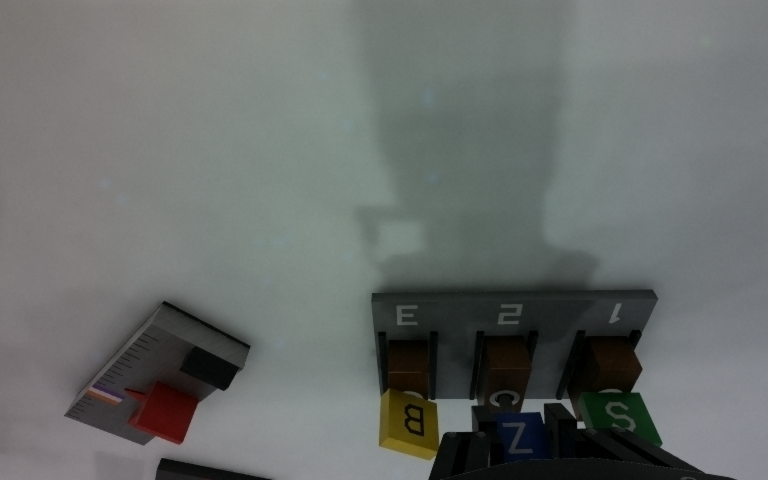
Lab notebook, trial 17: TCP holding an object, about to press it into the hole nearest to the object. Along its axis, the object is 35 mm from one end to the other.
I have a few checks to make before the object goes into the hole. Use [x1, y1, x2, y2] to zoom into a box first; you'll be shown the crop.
[460, 370, 560, 470]
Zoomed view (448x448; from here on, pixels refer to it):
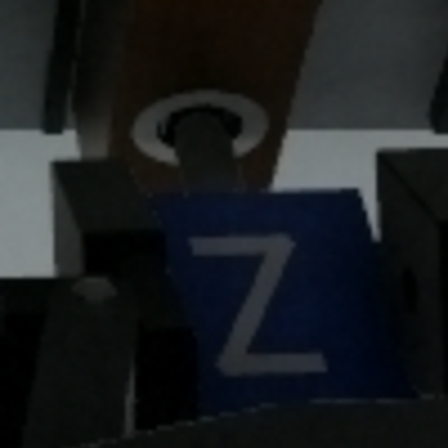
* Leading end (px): (197,123)
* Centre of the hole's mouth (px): (199,128)
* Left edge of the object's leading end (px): (172,127)
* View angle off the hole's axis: 59.2 deg
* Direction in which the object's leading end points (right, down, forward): [0.00, -0.56, 0.83]
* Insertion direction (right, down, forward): [0.03, -0.63, 0.78]
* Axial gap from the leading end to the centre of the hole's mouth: 0.6 mm
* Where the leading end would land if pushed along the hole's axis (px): (196,118)
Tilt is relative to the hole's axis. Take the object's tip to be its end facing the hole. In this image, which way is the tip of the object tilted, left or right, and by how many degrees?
Left, 3.0 degrees
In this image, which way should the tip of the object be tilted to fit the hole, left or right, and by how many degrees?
Right, 3.0 degrees
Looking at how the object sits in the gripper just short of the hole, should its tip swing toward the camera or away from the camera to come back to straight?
Its tip should swing 4.3° toward the camera.
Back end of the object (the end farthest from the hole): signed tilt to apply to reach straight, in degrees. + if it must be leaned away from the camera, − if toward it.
4.3°
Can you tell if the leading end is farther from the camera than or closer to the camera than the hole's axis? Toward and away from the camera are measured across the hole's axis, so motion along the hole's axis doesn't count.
Closer
